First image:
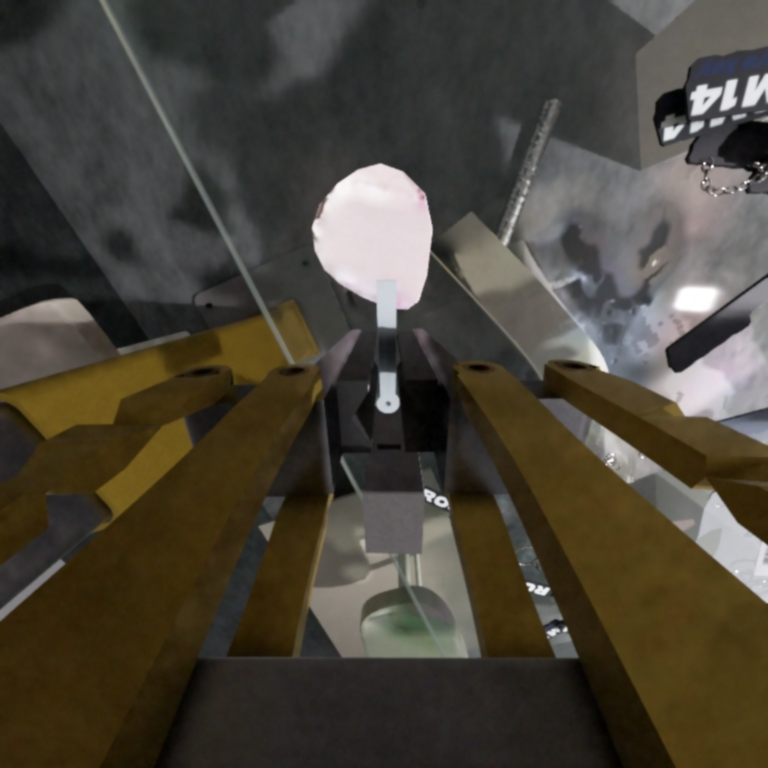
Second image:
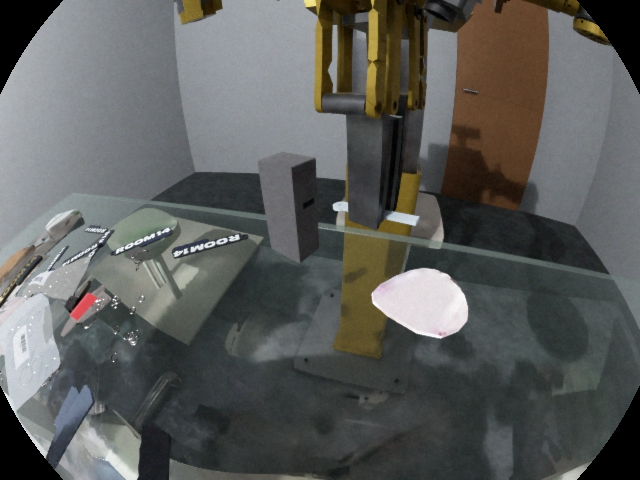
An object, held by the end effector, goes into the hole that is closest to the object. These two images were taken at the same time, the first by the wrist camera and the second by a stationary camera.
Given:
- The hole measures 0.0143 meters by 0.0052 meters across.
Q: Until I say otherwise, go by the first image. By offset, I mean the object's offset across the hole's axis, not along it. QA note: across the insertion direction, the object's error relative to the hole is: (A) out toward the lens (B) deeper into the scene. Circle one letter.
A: A
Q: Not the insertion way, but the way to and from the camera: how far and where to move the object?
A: 6 mm farther from the camera
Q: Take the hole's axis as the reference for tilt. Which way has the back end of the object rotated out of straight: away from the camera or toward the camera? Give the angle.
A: Toward the camera, 8°
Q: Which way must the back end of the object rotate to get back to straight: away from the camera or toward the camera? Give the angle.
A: Away from the camera, 8°
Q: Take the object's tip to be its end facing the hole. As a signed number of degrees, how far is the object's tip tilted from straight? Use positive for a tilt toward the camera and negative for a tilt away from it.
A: -8°
